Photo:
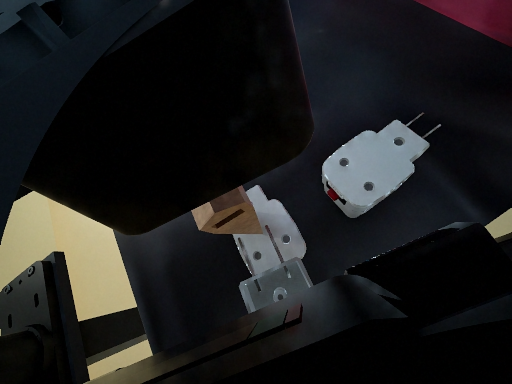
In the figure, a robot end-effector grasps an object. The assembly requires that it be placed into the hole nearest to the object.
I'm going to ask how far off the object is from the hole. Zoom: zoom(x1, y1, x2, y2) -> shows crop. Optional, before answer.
zoom(160, 160, 320, 320)
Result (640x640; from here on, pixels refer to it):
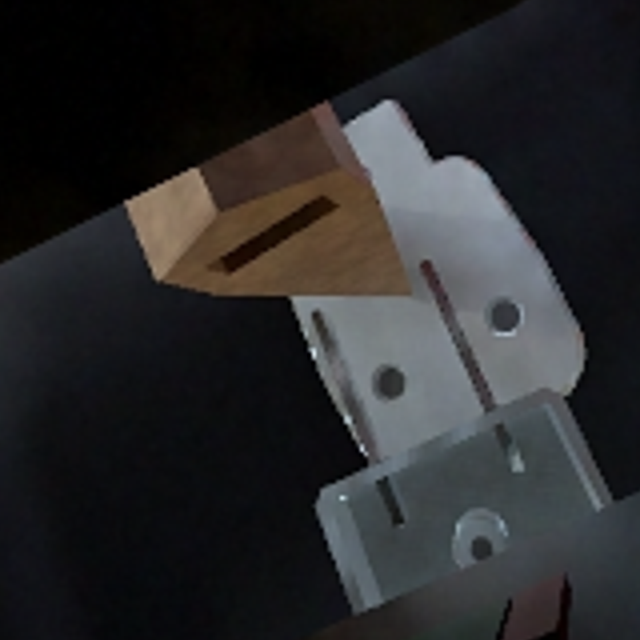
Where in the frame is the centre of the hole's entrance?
(273, 236)
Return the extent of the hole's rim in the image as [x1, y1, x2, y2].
[203, 194, 340, 275]
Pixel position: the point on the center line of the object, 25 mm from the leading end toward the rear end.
(471, 522)
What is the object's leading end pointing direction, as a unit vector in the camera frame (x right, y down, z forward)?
[-0.39, -0.86, 0.34]
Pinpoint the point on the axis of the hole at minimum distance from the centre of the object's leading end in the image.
(307, 307)
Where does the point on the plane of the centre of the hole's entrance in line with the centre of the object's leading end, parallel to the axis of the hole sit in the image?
(338, 222)
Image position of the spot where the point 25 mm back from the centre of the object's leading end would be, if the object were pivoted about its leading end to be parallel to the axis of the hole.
(488, 515)
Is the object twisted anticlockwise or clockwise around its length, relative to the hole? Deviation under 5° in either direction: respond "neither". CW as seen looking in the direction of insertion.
Clockwise
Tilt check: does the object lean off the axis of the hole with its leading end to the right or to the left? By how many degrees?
Right, 4°
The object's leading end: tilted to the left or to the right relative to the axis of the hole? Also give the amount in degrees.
Right, 4°
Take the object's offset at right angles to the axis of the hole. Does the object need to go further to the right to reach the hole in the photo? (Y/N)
N
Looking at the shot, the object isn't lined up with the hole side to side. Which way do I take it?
Left
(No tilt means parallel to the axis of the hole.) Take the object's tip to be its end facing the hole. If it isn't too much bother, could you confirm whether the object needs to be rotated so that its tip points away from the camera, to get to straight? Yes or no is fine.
Yes
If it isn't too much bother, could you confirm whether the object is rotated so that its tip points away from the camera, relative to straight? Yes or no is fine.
No
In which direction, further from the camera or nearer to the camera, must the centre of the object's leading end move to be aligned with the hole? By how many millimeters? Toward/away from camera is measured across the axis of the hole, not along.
Nearer, 5.2 mm
